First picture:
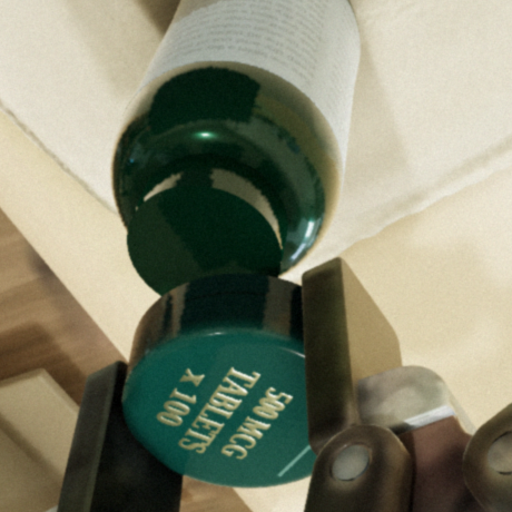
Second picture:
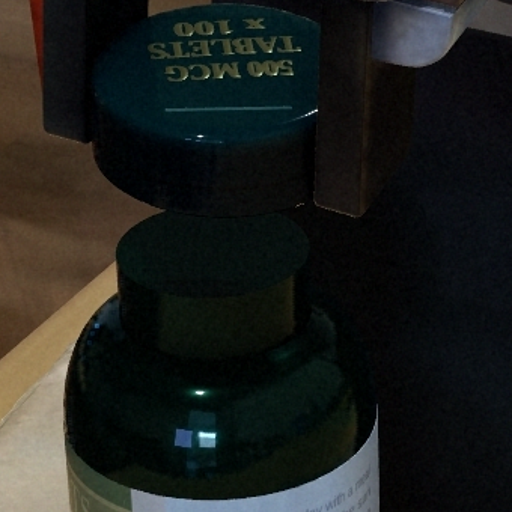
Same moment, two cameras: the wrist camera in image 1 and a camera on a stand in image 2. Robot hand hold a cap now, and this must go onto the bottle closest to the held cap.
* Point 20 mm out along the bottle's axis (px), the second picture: (207, 135)
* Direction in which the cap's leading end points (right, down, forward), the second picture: [0.01, 0.84, 0.54]

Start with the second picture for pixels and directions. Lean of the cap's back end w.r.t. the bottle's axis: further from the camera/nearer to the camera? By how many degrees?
Nearer, 5°

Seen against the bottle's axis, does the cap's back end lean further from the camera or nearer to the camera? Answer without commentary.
Nearer
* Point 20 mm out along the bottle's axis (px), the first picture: (183, 320)
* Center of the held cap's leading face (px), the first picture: (246, 359)
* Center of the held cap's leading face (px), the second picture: (225, 146)
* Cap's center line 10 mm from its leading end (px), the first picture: (243, 401)
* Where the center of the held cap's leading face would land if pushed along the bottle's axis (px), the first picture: (264, 274)

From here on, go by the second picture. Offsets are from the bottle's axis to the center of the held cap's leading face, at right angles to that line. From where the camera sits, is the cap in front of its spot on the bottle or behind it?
in front
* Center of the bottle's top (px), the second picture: (212, 249)
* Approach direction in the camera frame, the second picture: [0.04, 0.88, 0.47]
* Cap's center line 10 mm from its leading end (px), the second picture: (225, 89)
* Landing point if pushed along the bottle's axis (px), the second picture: (231, 287)
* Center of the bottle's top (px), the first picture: (203, 253)
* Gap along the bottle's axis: 24.2 mm

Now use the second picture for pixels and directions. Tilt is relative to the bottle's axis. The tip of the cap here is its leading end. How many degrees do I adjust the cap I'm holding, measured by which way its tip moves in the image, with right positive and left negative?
2°

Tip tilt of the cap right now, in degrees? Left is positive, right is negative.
+2°
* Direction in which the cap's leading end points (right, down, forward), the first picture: [0.03, -0.71, 0.71]

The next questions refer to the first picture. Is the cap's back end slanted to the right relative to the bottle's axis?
Yes

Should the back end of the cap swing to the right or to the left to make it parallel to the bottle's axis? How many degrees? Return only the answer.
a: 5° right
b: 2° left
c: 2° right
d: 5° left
d

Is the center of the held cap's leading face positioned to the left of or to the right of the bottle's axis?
Right

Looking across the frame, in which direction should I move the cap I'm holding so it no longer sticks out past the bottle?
To the left.
